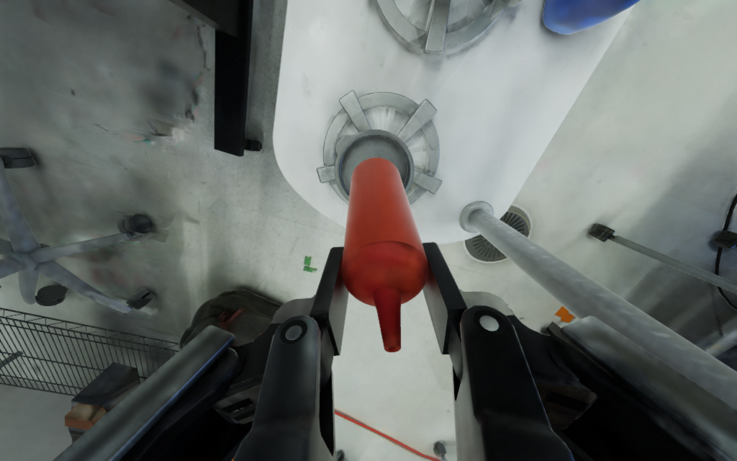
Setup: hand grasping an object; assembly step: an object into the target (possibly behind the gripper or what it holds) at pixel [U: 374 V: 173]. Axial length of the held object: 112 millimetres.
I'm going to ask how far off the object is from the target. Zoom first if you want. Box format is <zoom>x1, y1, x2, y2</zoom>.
<zoom>210, 60, 530, 380</zoom>
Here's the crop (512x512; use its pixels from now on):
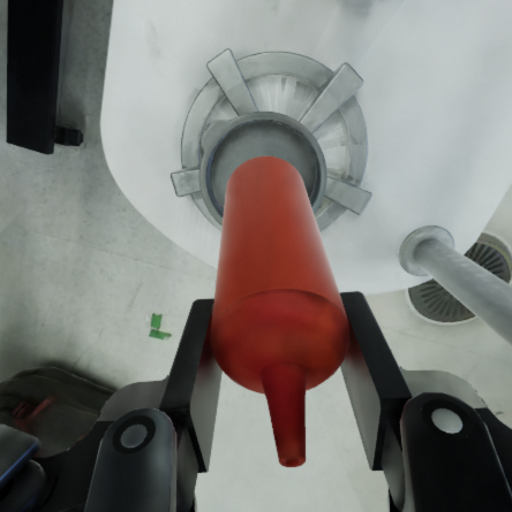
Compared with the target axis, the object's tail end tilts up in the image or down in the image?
Down
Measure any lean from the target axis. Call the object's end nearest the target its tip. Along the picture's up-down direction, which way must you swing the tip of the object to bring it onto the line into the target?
Downward
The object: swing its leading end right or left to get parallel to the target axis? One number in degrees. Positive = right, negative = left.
+1.5
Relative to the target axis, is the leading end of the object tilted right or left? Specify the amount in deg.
Left, 1.5°
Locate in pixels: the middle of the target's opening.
(263, 181)
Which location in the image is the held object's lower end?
(265, 193)
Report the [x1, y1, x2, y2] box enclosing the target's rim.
[206, 119, 319, 235]
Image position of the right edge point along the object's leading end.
(303, 192)
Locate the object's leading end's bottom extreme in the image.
(264, 226)
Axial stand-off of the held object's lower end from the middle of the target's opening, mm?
Unclear from nearly end-on: probably 26 to 46 mm. A side view would settle it.
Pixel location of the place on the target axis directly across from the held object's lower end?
(264, 193)
